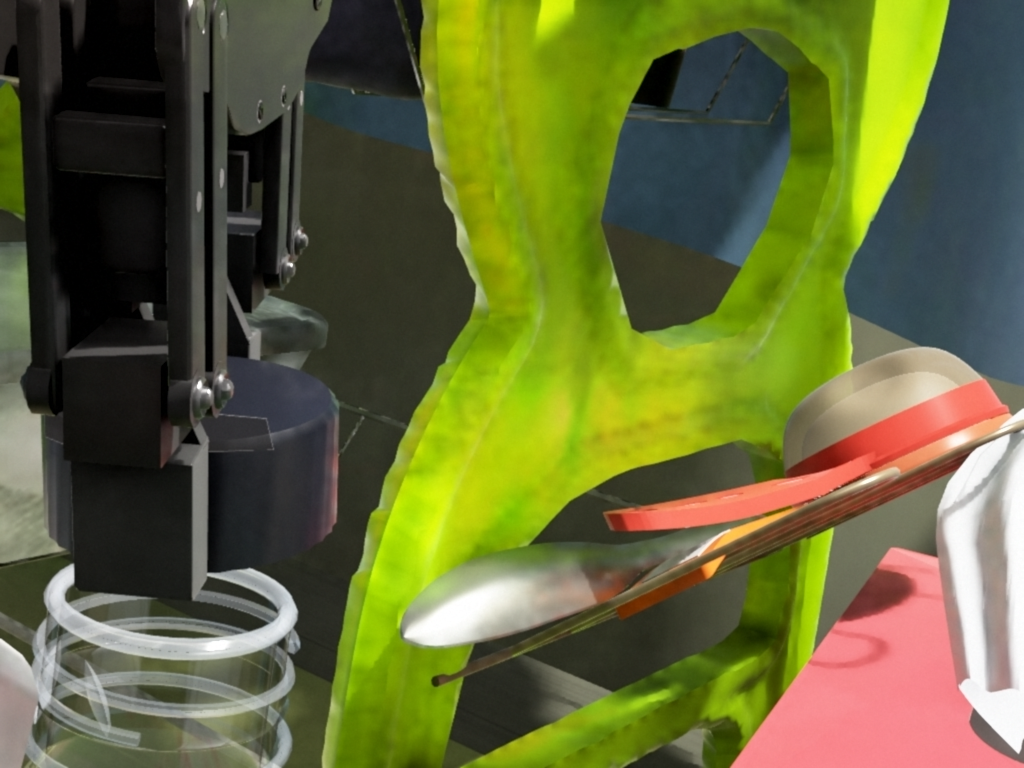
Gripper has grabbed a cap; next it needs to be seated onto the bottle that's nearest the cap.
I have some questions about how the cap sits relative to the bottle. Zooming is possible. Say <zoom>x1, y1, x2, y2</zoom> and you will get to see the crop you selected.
<zoom>0, 308, 460, 768</zoom>
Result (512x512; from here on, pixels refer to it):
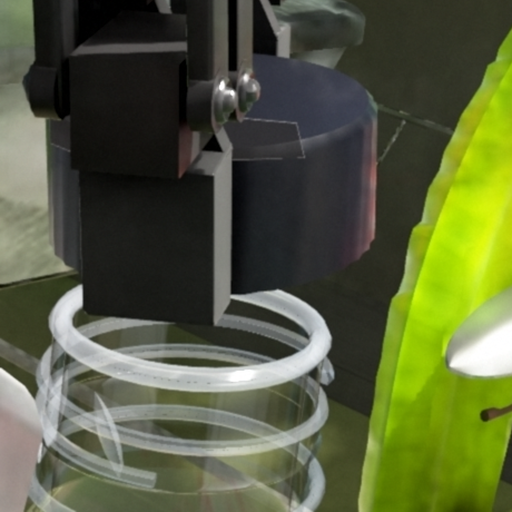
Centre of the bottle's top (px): [193, 317]
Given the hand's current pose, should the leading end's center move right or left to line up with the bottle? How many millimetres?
1.3 mm left
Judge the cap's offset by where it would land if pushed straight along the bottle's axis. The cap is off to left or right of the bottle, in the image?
Right
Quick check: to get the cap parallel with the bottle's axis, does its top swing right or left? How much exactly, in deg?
6.4° right
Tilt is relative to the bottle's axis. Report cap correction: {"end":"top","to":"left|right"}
{"end":"top","to":"right"}
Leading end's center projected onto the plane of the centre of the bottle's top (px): [207, 286]
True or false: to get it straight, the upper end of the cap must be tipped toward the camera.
False
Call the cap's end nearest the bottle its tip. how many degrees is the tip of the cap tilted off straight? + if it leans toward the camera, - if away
-4.2°
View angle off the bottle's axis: 69.0°
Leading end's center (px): [214, 230]
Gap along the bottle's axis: 7.5 mm
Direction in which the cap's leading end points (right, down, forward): [-0.06, 0.95, 0.30]
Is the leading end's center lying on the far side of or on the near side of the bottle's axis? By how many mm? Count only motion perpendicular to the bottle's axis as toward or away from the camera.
11.2 mm to the far side
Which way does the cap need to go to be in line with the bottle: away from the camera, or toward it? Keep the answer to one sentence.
It needs to go toward the camera.
